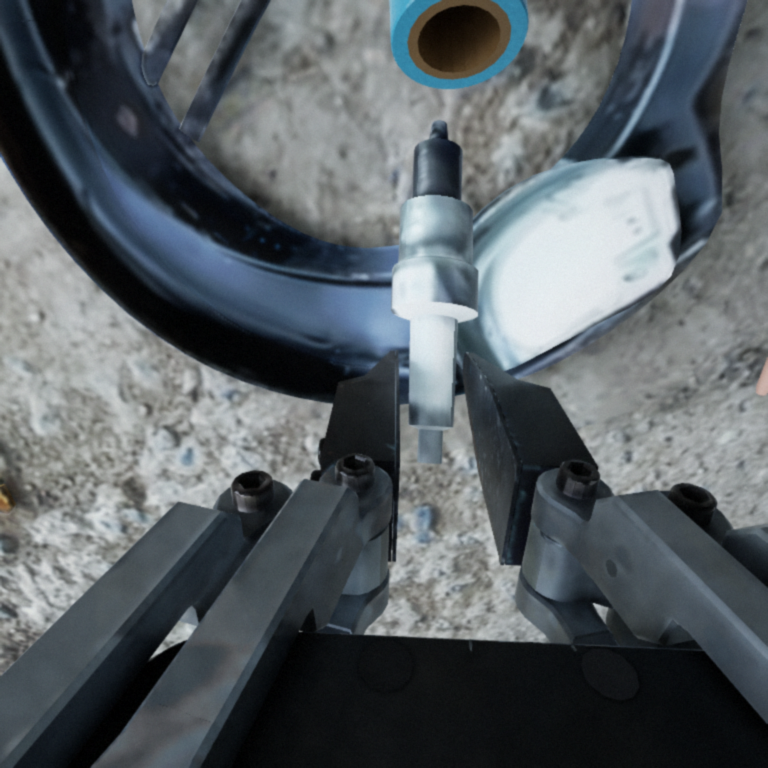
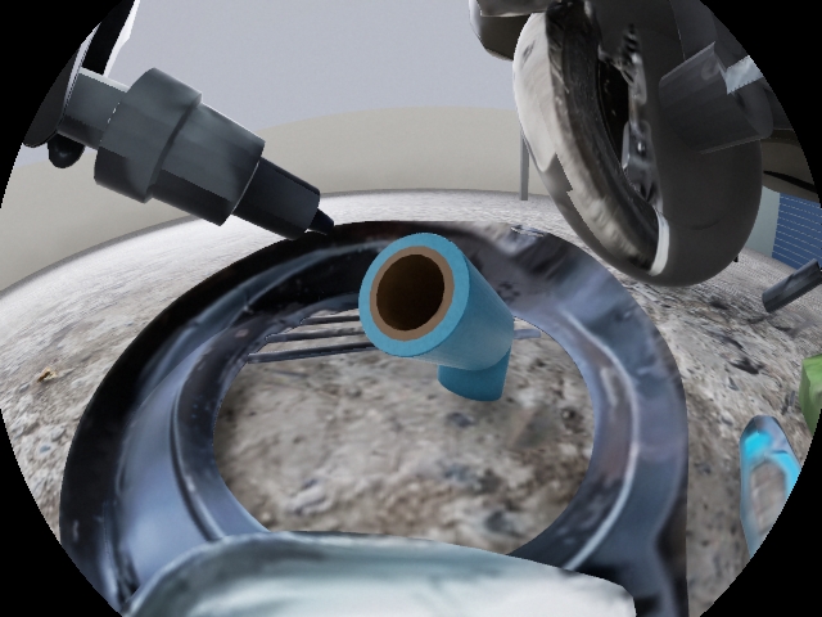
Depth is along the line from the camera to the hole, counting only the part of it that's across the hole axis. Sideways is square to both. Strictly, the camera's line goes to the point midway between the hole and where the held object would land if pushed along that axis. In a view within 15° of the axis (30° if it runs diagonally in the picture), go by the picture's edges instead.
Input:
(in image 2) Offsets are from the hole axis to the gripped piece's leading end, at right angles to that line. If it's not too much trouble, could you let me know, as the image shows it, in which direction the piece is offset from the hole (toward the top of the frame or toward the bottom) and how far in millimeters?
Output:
Toward the top of the frame, 3.5 mm

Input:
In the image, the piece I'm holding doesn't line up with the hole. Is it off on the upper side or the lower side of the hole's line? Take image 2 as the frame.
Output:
upper

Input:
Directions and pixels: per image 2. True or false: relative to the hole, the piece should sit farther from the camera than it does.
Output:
False

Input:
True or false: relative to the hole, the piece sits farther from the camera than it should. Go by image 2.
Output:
True

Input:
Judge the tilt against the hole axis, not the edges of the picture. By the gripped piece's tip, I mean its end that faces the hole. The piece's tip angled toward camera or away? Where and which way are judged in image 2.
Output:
toward

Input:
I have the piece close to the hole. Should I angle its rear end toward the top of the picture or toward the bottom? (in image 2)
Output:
Top
